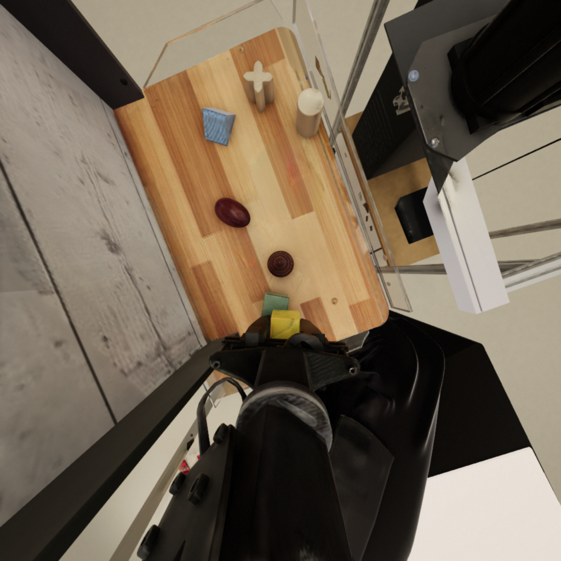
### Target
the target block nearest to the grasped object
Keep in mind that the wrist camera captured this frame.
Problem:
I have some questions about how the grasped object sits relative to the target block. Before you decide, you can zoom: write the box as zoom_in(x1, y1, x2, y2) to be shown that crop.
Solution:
zoom_in(230, 280, 330, 380)
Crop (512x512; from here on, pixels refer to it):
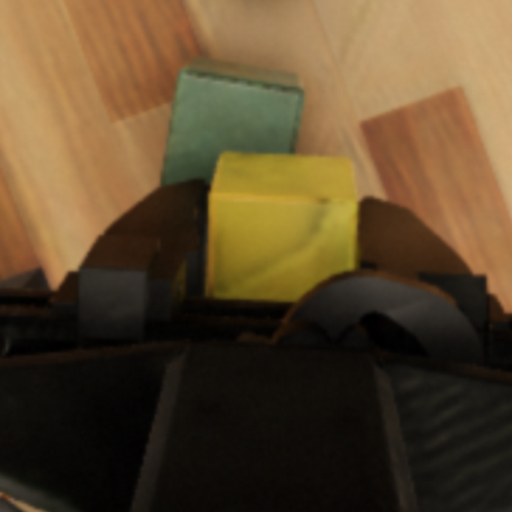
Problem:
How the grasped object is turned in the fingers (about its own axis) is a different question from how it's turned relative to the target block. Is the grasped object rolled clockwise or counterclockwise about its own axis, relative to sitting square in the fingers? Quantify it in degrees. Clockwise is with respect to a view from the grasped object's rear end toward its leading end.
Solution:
0°
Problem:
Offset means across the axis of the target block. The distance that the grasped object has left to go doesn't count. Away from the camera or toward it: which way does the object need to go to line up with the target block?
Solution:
away
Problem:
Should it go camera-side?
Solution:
No.
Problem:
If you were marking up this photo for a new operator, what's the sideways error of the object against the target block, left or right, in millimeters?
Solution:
Right, 14.4 mm
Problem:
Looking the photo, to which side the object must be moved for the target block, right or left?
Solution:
Left
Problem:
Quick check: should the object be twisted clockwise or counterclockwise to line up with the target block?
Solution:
clockwise
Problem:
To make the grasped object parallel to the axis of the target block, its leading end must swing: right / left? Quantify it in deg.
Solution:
0°
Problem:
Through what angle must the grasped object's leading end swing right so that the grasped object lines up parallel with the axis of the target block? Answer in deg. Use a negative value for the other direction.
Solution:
0
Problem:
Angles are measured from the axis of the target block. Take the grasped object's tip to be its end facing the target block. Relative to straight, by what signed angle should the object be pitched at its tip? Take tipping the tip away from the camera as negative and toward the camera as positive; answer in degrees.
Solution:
-3°
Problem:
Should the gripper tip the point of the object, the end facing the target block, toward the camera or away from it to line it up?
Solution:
Away from it
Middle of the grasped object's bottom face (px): (283, 217)
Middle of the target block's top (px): (219, 210)
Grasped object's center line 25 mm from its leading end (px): (282, 263)
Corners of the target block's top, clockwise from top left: (177, 68), (306, 90), (261, 350), (135, 328)
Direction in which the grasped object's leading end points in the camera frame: [0.03, -0.11, 0.99]
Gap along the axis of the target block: 0.48 cm
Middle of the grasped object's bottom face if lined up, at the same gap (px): (218, 217)
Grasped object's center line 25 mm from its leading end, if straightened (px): (283, 257)
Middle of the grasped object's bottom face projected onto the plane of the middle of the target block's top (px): (283, 210)
